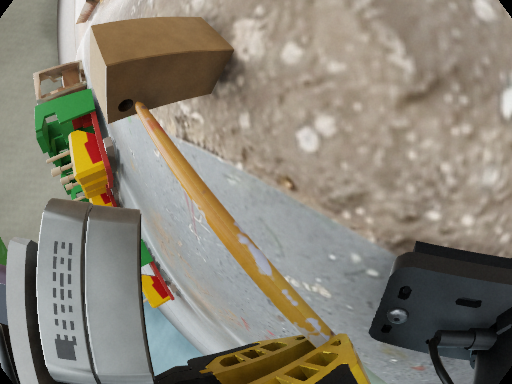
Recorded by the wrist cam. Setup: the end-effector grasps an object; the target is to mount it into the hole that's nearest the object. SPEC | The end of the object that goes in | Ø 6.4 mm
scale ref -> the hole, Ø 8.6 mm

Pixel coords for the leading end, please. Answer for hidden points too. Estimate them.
(137, 103)

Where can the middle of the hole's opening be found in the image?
(125, 105)

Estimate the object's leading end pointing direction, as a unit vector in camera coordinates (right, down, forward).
[-0.62, -0.79, 0.01]

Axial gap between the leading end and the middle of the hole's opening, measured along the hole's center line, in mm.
5.7 mm

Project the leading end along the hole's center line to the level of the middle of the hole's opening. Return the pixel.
(133, 95)

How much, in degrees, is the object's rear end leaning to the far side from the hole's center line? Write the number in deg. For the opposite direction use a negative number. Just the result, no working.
0

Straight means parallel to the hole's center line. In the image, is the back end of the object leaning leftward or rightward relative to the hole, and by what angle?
Rightward, 3°

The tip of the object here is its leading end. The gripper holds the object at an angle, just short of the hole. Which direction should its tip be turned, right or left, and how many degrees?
Right, 3 degrees

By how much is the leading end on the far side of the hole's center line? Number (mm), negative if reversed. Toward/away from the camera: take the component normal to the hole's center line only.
-3.7
